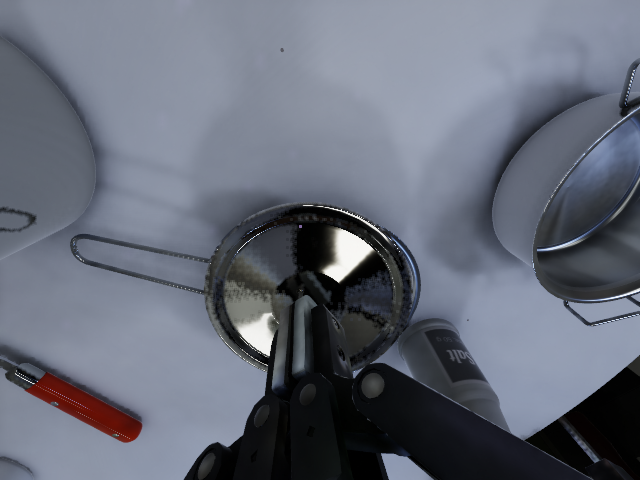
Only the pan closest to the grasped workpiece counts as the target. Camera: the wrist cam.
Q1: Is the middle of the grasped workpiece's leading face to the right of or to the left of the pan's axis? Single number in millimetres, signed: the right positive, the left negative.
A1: -5.3

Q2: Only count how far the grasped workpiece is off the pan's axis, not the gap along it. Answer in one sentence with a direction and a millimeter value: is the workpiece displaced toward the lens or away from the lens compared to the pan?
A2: It is displaced 8.9 mm toward the lens.

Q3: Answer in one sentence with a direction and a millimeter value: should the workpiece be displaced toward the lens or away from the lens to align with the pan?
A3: It should be displaced 8.9 mm away from the lens.

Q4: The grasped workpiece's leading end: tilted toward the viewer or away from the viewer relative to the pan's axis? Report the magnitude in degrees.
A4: away, 6.7°

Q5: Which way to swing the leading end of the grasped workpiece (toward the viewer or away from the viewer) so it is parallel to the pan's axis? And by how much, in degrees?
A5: toward, 6.7°
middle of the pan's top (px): [326, 303]
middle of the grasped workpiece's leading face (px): [315, 299]
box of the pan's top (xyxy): [228, 215, 421, 366]
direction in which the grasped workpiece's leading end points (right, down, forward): [-0.01, -0.36, 0.93]
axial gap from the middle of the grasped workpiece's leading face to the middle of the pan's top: 6.0 mm
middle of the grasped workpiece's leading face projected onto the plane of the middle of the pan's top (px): [314, 291]
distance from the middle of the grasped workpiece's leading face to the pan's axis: 10.3 mm
